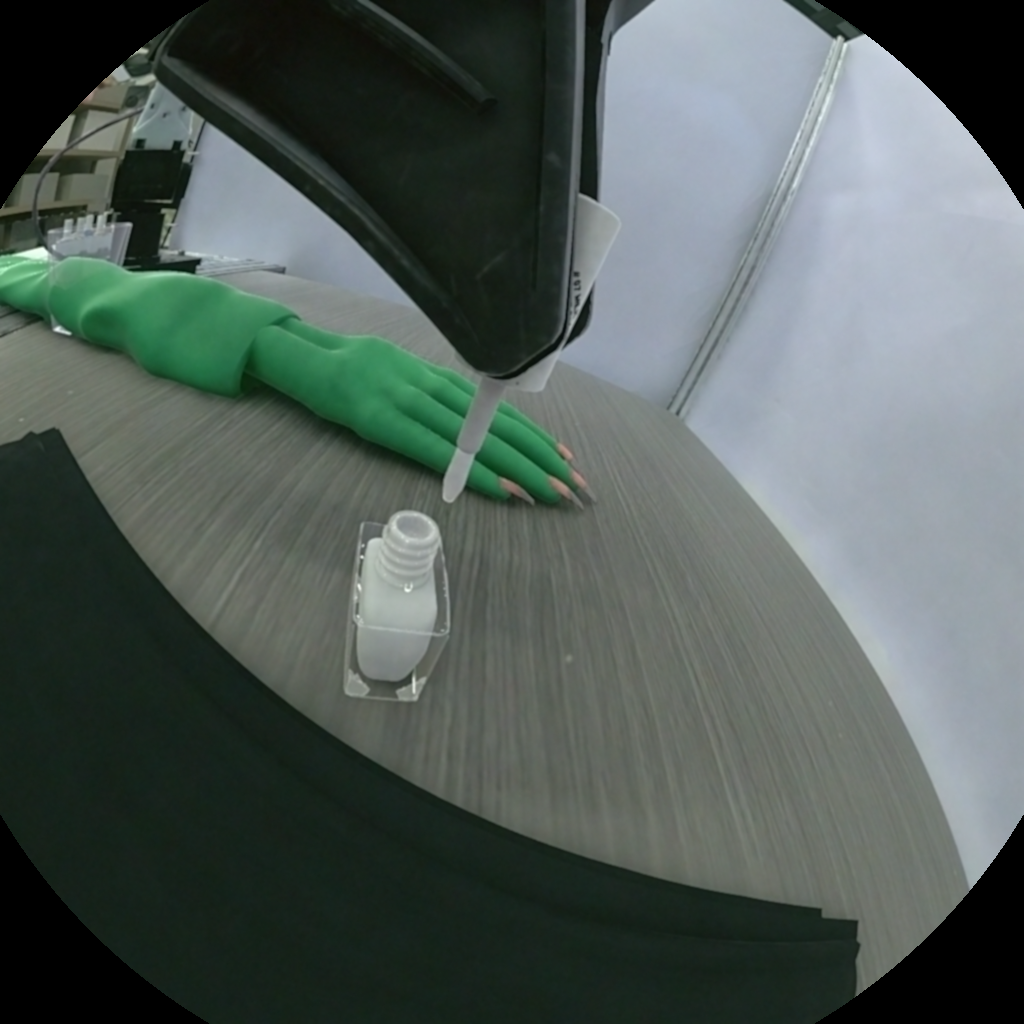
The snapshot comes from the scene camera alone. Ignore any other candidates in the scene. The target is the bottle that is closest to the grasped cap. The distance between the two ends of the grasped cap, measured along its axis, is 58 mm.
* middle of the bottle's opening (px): (414, 525)
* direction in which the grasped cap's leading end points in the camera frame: [-0.38, 0.76, 0.52]
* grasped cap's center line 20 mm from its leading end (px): (483, 407)
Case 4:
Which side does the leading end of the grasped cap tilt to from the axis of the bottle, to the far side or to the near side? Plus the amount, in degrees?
far side, 1 degree
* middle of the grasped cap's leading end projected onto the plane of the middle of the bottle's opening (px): (438, 525)
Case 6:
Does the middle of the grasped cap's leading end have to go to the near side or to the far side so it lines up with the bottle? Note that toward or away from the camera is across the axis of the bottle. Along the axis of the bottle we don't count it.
near side
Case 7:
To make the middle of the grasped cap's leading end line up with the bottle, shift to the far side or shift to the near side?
near side
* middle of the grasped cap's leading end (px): (447, 498)
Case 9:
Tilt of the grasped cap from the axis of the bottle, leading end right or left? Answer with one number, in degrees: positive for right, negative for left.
-1
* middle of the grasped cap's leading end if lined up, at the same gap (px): (423, 497)
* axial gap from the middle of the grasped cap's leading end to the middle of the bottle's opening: 7 mm
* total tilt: 1 degree
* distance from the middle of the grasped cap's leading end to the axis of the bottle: 5 mm
